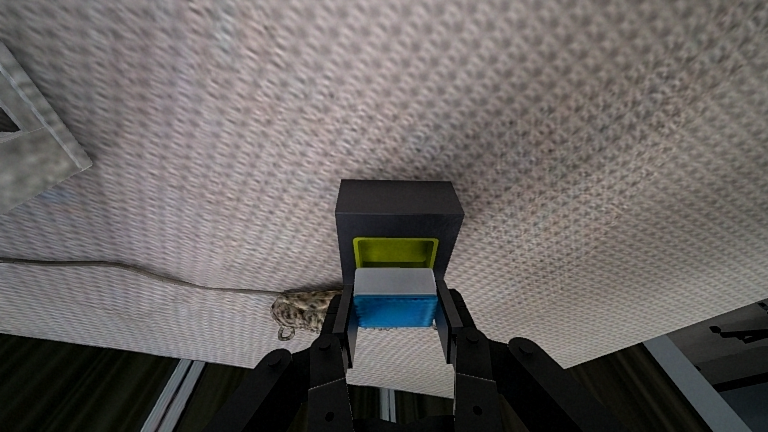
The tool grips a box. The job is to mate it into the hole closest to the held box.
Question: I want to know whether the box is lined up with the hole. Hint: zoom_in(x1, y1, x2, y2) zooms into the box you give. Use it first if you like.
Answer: zoom_in(310, 200, 440, 330)
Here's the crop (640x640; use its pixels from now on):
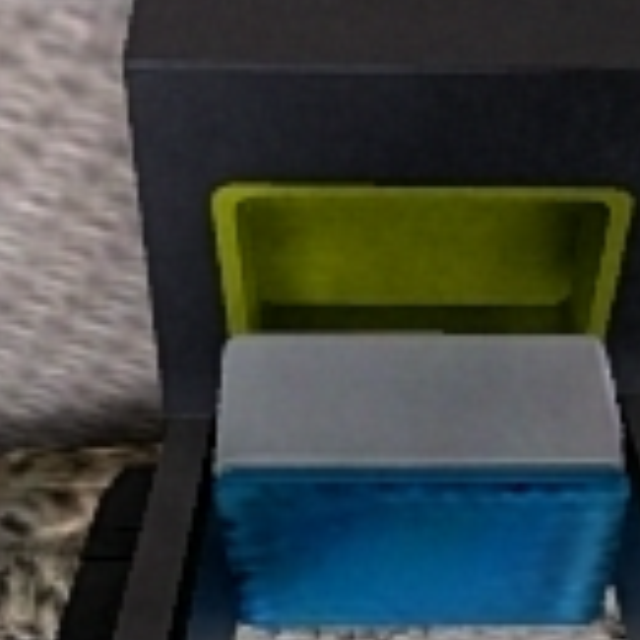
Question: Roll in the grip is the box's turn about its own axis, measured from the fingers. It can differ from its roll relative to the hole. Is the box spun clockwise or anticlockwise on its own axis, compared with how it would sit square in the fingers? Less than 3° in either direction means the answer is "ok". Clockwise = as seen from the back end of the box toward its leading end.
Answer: clockwise
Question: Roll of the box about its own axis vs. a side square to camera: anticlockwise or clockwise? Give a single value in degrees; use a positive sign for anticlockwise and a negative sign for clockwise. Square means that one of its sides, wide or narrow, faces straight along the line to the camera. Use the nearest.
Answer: -5
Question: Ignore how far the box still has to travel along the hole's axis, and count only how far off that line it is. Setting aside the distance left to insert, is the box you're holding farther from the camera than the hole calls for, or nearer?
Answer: Farther
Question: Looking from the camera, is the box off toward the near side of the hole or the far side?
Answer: Far side
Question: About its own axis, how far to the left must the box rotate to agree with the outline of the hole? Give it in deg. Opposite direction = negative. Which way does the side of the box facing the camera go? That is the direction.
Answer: 0
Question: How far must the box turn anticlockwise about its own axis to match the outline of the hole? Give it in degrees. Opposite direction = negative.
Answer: 0
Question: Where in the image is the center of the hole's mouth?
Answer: (419, 290)
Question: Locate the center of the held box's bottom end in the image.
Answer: (412, 410)
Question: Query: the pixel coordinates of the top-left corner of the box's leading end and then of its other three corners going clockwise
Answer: (226, 327), (614, 329), (573, 480), (236, 480)
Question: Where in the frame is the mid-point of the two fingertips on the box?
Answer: (419, 494)
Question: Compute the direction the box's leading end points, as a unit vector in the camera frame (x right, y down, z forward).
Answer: [-0.02, -0.65, 0.76]
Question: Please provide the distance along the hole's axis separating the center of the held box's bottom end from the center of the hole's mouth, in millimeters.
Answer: 16.4
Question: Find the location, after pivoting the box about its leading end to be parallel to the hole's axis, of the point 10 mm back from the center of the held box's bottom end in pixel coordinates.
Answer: (417, 483)
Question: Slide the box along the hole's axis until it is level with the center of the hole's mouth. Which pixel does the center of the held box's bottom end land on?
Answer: (405, 304)
